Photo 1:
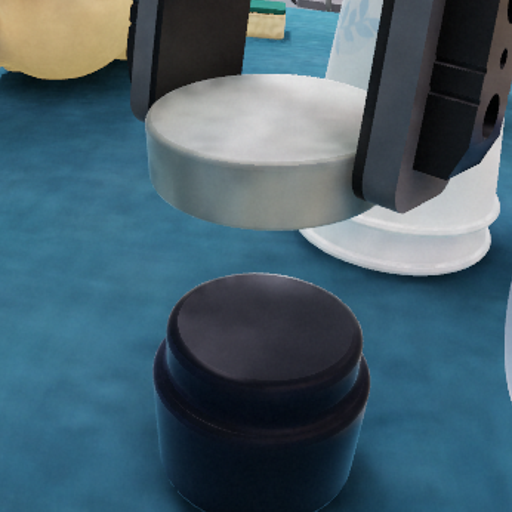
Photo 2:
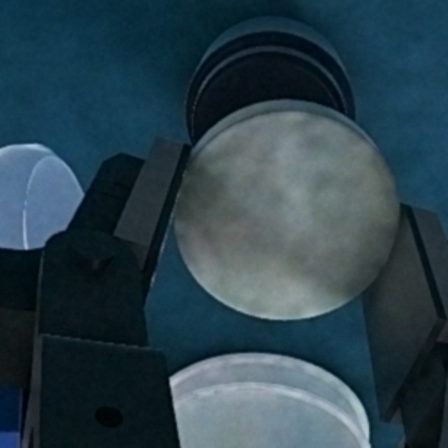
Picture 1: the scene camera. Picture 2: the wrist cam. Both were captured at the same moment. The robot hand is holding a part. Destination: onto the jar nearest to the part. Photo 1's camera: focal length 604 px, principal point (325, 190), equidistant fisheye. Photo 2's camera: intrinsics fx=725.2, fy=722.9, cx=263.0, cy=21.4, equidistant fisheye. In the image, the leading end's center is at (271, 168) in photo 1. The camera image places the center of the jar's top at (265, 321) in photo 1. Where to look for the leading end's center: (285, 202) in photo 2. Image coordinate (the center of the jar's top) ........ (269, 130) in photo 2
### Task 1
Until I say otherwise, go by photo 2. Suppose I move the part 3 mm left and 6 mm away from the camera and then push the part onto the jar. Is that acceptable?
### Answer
Not yet. That move goes the wrong way. Tilt the part's tail end 2° left and 5° away from the camera, pivoting on its leading end. Shift the part 3 mm left and 6 mm toward the camera. Then push it straight on.
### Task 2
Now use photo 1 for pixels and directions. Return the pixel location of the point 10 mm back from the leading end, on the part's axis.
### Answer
(273, 111)
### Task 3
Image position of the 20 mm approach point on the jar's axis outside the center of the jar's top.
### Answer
(274, 219)
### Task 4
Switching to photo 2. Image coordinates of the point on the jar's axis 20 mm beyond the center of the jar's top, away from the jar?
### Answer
(268, 162)
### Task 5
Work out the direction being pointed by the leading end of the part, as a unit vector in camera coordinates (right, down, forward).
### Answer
[-0.02, -0.09, 1.00]
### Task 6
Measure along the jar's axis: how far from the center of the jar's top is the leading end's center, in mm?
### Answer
26 mm
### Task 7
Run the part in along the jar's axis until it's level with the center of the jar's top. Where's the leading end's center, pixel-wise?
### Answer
(284, 154)
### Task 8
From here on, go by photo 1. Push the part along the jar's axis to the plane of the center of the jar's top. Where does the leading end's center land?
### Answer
(260, 299)
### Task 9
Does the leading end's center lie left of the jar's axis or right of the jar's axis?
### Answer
left
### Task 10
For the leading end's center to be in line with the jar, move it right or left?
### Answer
right
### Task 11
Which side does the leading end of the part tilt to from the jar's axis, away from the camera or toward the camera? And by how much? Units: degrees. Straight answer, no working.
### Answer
4° away
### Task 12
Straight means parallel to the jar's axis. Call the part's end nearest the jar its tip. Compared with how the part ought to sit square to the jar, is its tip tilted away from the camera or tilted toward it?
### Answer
Away from the camera
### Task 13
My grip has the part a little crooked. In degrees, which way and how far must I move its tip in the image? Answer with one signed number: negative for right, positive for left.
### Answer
4°
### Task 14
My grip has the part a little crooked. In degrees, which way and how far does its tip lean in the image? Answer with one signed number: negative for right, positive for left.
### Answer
-4°
